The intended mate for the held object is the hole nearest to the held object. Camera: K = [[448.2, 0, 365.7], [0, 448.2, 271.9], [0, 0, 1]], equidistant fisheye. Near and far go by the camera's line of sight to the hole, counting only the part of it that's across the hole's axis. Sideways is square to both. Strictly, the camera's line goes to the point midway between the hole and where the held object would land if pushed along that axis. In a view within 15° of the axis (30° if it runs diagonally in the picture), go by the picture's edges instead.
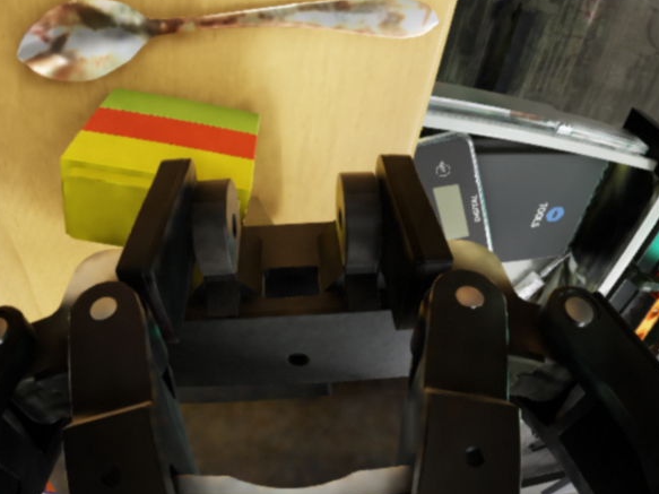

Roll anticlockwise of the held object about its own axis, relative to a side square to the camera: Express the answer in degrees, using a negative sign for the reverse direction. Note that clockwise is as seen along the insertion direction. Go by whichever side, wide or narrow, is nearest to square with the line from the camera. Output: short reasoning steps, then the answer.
Across its leading end, its midline runs from [176, 344] to [419, 328]
Square to the camera, that would run from [176, 348] to [418, 325]
So it's rolled about 2° clockwise
Answer: -2

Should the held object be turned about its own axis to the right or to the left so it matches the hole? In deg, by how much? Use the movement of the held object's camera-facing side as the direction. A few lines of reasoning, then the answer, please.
Across its leading end, its midline runs from [176, 344] to [419, 328]
Matched to the hole, that would run from [176, 345] to [418, 327]
So it's rolled about 0°
Answer: 0°

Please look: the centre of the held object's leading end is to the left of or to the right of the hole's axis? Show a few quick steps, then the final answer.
Leading end at [297, 338], hole at [211, 356]
Gap along the axis ≈ 11.1 mm
Pushed straight in, it lands at [299, 358]
Its miss has a component of 85.0 px to the right
Scale that way ≈ 3.01 px/mm
Offset = 85.0 / 3.01 = 28.2 mm
Answer: Right

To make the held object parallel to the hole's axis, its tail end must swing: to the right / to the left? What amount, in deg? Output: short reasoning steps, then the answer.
Leading end at [297, 338]
50 mm back along its center line: [285, 204]
If it were straight, that would be at [283, 205]
The difference has a component of 2.9 px to the right
At about 4.34 px/mm, that's 2.9 / 4.34 = 0.7 mm
Its tail end leans asin(0.7 / 50) = 1° that way, so its leading end points to the left
Answer: 1° left

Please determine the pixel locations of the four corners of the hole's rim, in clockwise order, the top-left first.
[117, 321], [322, 307], [332, 394], [98, 406]

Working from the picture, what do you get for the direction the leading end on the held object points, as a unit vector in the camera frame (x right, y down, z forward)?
[-0.06, 0.71, 0.70]

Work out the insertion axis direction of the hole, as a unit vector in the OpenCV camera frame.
[-0.05, 0.70, 0.71]

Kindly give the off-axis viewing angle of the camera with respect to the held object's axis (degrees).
37

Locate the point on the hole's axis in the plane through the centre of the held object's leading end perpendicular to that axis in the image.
[204, 336]
